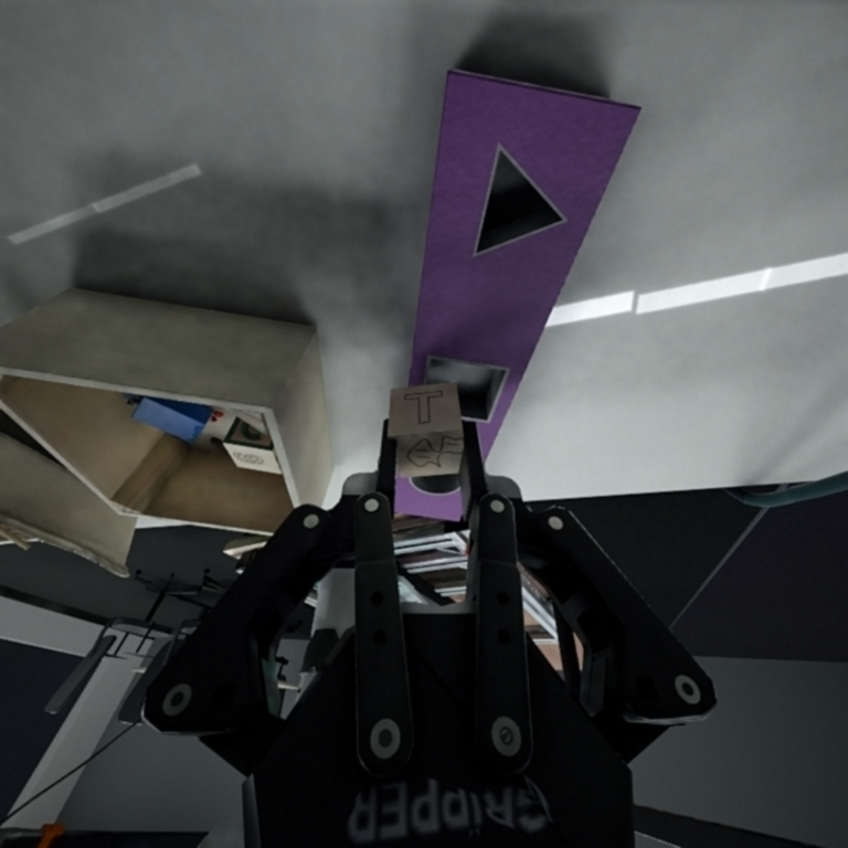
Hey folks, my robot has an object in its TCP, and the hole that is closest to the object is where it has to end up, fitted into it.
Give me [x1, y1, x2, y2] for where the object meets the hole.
[320, 310, 530, 520]
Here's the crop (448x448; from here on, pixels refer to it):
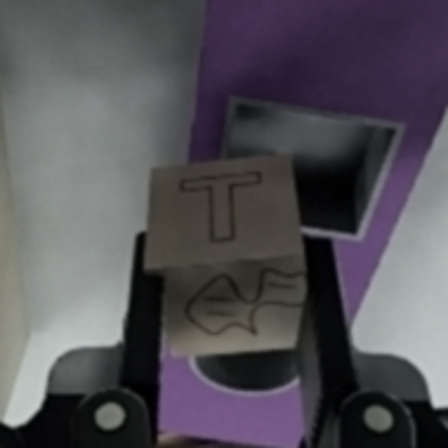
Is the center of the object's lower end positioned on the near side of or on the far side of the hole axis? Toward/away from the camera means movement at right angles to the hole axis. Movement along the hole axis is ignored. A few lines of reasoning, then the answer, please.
Leading end at [228, 208], hole at [301, 174]
Gap along the axis ≈ 10.9 mm
Pushed straight in, it lands at [232, 176]
Its miss has a component of 6.5 px to the far side
Scale that way ≈ 3.21 px/mm
Offset = 6.5 / 3.21 = 2.0 mm
Answer: far side
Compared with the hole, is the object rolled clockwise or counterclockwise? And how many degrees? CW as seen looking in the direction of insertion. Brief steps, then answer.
Across its leading end, its midline runs from [163, 215] to [295, 201]
Matched to the hole, that would run from [162, 202] to [294, 214]
So it's rolled about 15° counterclockwise
Answer: counterclockwise, 15 degrees
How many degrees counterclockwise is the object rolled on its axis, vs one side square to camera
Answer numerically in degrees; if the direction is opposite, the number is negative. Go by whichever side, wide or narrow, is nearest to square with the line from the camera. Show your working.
Across its leading end, its midline runs from [163, 215] to [295, 201]
Square to the camera, that would run from [162, 210] to [295, 207]
So it's rolled about 6° counterclockwise
Answer: 6
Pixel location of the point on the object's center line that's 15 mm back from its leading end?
[230, 257]
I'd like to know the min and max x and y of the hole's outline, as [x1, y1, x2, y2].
[217, 103, 398, 235]
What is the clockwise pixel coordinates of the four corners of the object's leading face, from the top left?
[150, 166], [291, 151], [298, 246], [174, 257]
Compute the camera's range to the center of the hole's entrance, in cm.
17.1 cm
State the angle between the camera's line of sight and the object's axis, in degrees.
44 degrees
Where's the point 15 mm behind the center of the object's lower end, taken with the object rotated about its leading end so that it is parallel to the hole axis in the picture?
[223, 257]
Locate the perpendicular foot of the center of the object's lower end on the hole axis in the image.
[300, 206]
